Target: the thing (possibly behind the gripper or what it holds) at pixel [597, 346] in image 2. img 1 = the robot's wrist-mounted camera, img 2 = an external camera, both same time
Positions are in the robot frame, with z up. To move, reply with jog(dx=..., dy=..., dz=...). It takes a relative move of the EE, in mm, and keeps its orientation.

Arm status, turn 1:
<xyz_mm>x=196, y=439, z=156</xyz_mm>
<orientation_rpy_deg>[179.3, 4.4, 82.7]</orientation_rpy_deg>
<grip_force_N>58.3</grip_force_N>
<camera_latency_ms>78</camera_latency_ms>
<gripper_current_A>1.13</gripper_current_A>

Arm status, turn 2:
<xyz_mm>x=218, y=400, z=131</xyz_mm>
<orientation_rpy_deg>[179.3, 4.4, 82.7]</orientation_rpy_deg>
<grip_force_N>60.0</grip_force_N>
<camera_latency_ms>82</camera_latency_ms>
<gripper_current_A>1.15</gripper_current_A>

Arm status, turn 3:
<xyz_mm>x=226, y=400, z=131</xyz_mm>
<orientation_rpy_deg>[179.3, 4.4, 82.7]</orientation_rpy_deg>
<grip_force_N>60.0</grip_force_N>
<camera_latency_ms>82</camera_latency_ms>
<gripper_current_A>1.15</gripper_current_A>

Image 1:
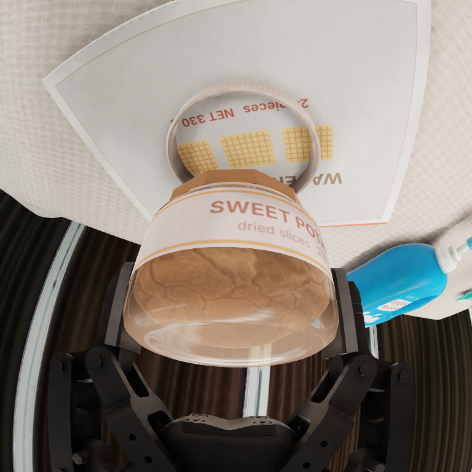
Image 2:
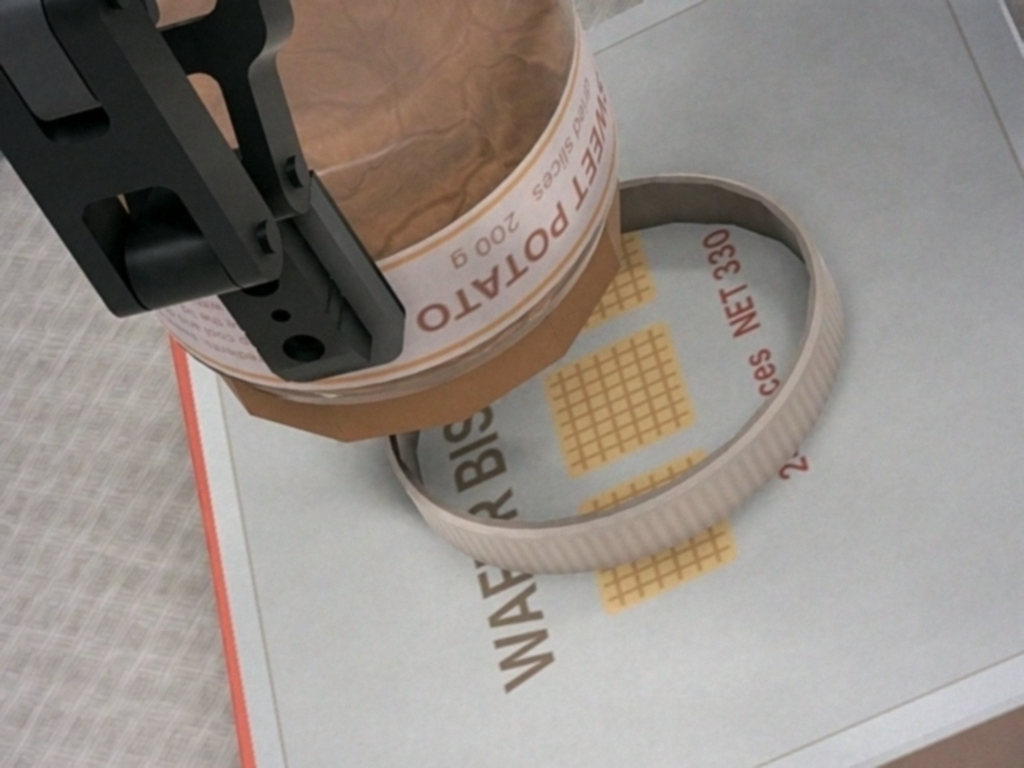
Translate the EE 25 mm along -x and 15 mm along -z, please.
jog(dx=-25, dy=0, dz=-15)
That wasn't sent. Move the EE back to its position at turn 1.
jog(dx=-30, dy=39, dz=25)
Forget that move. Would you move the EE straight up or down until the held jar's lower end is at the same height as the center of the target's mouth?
jog(dx=0, dy=0, dz=-28)
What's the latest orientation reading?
[179.3, 4.4, 82.7]
